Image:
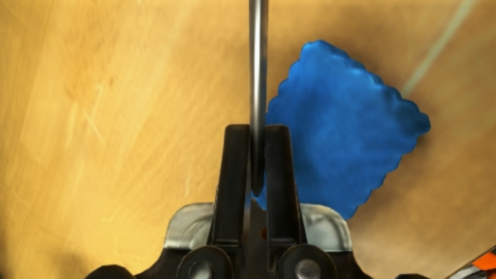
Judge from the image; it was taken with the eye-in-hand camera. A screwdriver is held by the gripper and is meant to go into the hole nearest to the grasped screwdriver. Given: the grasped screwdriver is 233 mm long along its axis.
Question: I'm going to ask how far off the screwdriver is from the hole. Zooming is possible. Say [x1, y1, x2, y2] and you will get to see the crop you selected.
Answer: [150, 89, 340, 279]
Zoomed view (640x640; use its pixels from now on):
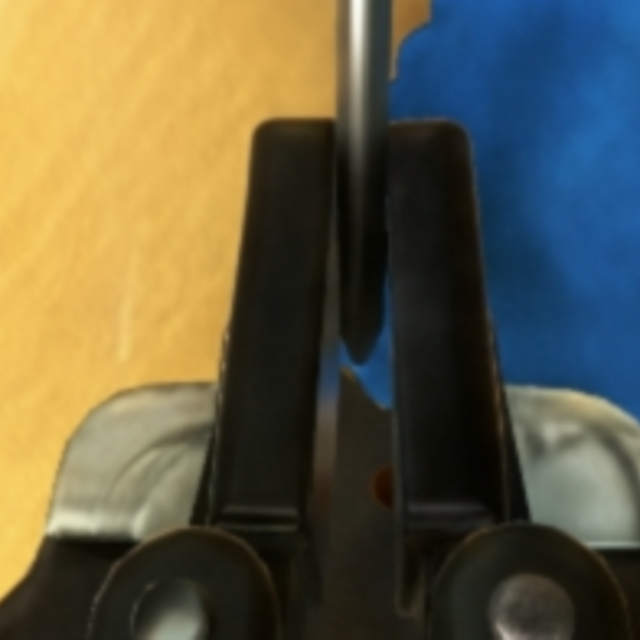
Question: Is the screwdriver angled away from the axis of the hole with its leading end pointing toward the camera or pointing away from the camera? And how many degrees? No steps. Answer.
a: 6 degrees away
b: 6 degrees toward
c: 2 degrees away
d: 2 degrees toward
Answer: b
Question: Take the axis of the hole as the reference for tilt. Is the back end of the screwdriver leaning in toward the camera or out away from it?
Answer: away
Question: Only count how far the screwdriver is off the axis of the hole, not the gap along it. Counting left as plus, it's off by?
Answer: 4.7 mm
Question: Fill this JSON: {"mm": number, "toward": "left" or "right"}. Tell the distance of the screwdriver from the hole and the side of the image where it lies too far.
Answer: {"mm": 4.7, "toward": "left"}
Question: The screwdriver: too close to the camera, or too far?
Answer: Too close
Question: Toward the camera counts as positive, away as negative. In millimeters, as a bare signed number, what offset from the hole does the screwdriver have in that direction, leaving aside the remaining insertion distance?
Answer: 4.4
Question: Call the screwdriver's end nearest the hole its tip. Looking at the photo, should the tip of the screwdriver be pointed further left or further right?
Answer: It should be pointed further left.
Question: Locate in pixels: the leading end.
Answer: (360, 360)
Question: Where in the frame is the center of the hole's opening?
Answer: (399, 486)
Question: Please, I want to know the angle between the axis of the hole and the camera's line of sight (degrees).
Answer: 34 degrees
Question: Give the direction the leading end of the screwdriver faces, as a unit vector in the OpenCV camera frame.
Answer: [0.03, 0.85, 0.53]
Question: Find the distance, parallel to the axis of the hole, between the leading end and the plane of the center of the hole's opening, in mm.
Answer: 27.4 mm
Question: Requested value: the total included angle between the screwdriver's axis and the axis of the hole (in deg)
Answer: 7 degrees
